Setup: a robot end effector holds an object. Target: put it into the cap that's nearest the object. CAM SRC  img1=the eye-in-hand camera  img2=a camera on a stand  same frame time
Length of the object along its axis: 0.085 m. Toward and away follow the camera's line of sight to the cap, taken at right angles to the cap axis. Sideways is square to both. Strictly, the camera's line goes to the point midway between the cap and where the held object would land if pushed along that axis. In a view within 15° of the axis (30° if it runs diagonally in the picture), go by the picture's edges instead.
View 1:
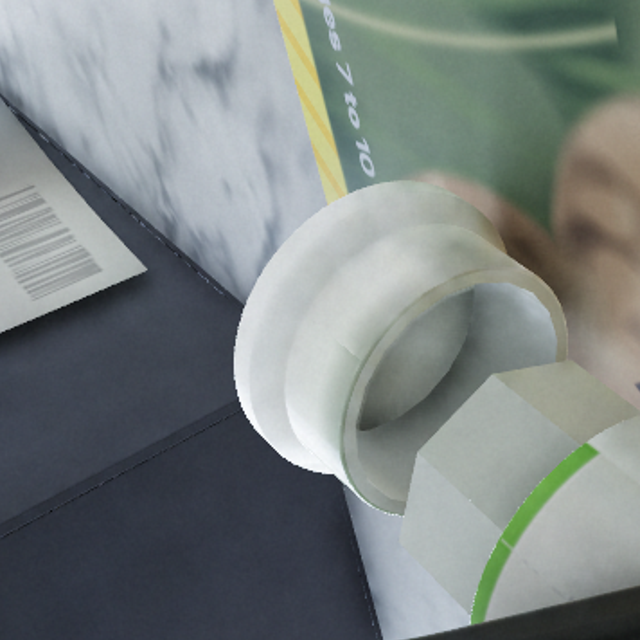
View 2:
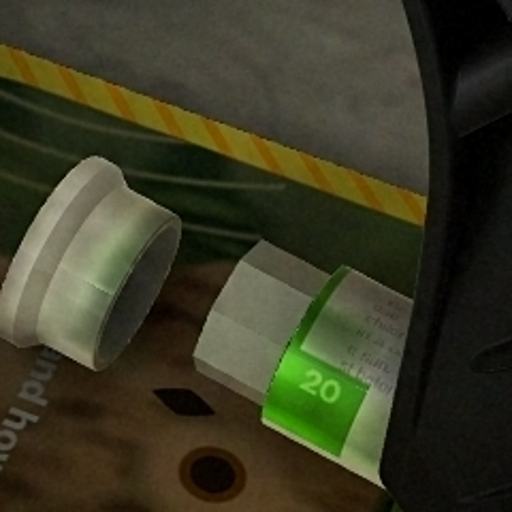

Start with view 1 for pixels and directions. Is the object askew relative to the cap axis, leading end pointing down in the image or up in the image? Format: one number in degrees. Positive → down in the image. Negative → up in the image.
-1
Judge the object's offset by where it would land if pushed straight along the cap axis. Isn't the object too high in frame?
No
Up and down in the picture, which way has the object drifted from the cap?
Down
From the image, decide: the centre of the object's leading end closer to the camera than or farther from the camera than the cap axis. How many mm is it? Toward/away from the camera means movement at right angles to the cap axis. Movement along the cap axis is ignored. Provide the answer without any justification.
5.1 mm closer
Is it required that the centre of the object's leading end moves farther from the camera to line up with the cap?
Yes
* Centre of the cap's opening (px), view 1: (461, 395)
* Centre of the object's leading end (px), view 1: (506, 472)
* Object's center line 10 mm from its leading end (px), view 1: (576, 533)
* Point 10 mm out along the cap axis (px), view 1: (521, 444)
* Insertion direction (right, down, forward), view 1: [-0.61, -0.40, 0.68]
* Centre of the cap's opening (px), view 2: (138, 293)
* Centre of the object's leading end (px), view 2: (228, 304)
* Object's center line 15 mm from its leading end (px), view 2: (309, 347)
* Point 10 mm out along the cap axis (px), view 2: (191, 322)
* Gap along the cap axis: 14.6 mm
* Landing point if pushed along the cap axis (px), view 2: (151, 263)
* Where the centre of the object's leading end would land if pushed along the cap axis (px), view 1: (416, 397)
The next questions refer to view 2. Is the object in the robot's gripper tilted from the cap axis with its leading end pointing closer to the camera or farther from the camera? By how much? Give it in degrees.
1° farther
